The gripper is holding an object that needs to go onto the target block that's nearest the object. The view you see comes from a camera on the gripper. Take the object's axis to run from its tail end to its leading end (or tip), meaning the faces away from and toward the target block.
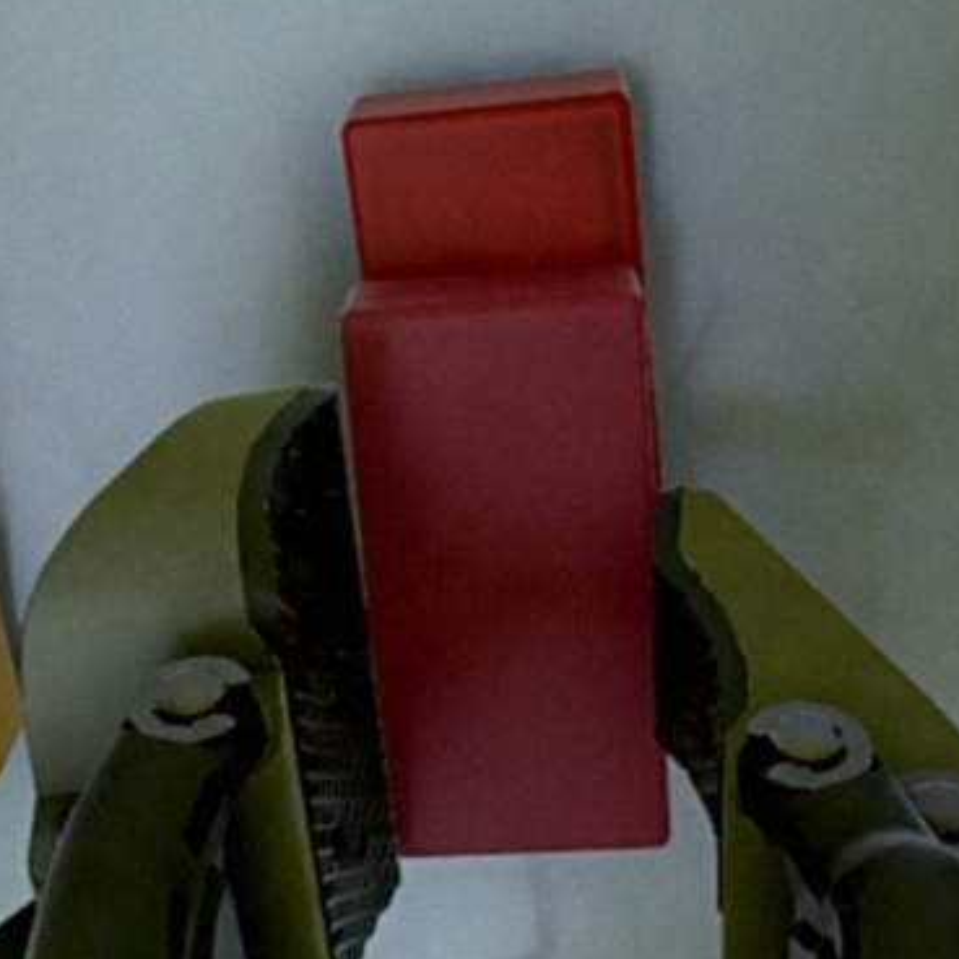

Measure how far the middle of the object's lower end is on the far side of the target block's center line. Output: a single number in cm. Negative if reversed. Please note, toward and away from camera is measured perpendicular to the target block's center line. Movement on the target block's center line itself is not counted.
1.7
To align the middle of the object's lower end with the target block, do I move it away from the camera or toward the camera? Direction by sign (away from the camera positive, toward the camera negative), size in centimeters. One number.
-1.7
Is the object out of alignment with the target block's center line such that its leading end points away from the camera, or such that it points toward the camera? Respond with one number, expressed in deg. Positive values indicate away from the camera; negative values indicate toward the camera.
5
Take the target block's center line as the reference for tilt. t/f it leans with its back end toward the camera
true
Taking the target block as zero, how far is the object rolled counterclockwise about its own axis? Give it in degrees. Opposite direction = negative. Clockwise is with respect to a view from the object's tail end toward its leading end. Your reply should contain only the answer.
-2
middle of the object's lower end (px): x=511, y=542
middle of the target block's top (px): x=513, y=384
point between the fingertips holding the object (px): x=508, y=533
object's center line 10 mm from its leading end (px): x=511, y=581
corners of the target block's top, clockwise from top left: x=334, y=121, x=633, y=89, x=676, y=624, x=408, y=643
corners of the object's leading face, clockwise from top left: x=348, y=279, x=636, y=260, x=662, y=786, x=398, y=797
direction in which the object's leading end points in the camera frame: [0.06, -0.26, 0.96]
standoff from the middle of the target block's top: 0.3 cm
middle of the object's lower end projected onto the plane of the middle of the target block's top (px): x=511, y=527
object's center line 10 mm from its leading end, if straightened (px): x=510, y=589
